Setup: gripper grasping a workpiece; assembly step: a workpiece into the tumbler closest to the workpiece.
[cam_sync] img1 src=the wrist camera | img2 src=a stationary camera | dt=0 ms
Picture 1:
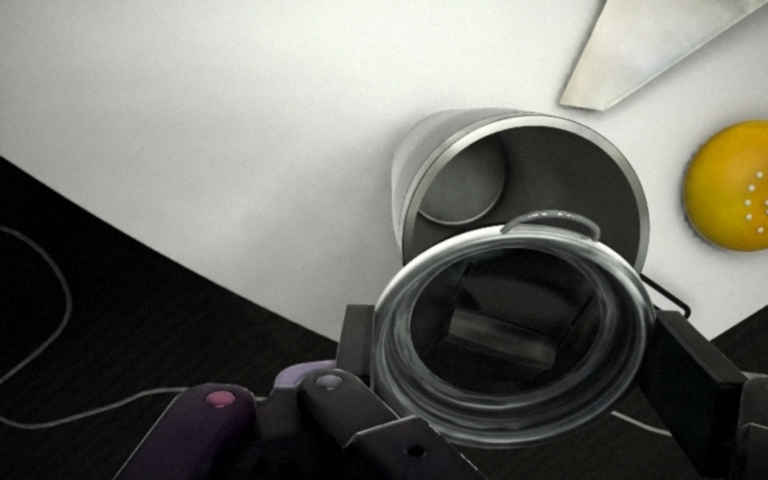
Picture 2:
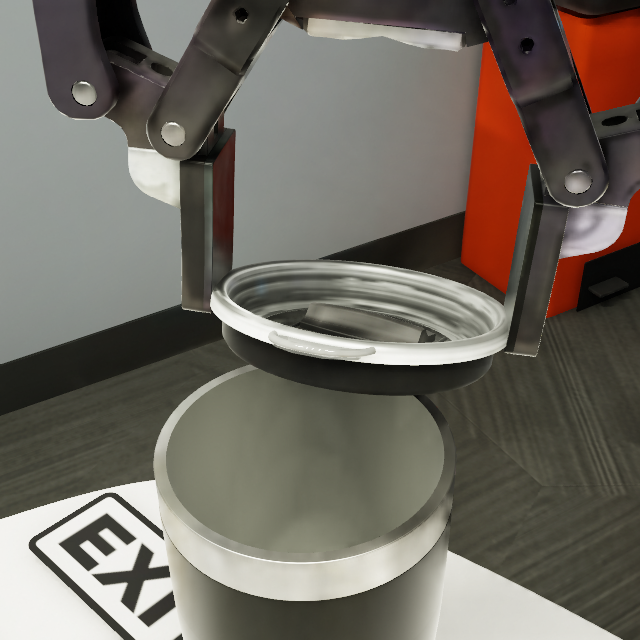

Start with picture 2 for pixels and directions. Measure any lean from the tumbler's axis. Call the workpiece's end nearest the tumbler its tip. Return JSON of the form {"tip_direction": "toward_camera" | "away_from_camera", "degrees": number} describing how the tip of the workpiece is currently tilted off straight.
{"tip_direction": "toward_camera", "degrees": 18}

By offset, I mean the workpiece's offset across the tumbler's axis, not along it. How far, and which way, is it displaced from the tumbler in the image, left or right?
12.2 mm right

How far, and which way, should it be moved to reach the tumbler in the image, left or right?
12.2 mm left

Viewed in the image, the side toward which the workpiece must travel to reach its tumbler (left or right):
Left

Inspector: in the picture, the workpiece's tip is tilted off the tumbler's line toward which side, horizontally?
Left

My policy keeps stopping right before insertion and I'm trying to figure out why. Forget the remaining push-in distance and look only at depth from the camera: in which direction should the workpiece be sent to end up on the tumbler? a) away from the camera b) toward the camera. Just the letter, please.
b
